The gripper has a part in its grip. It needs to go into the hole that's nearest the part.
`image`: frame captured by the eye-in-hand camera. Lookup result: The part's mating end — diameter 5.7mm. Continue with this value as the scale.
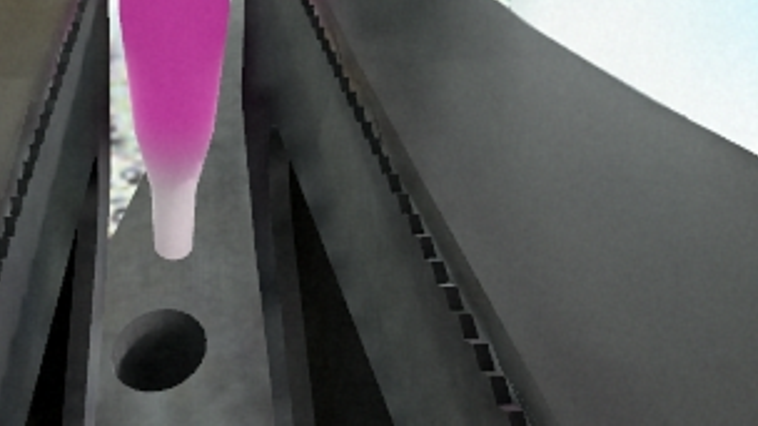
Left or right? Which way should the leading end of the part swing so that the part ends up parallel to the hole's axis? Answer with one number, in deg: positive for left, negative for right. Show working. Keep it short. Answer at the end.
Leading end at (173, 245)
20 mm back along its center line: (174, 33)
If it were straight, that would be at (112, 38)
The difference has a component of 60.0 px right
At about 15.27 px/mm, that's 60.0 / 15.27 = 3.9 mm
Its rear end leans asin(3.9 / 20) = 11° that way, so its leading end points left
Answer: -11

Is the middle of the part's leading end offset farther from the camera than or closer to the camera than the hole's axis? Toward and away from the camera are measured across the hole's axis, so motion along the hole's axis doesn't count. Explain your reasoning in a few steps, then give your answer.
Leading end at (173, 245), hole at (158, 349)
Gap along the axis ≈ 3.1 mm
Pushed straight in, it lands at (181, 273)
Its miss has a component of 64.4 px farther from the camera
Scale that way ≈ 10.77 px/mm
Offset = 64.4 / 10.77 = 6.0 mm
Answer: farther
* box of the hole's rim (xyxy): [110, 308, 206, 392]
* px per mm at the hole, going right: 14.2
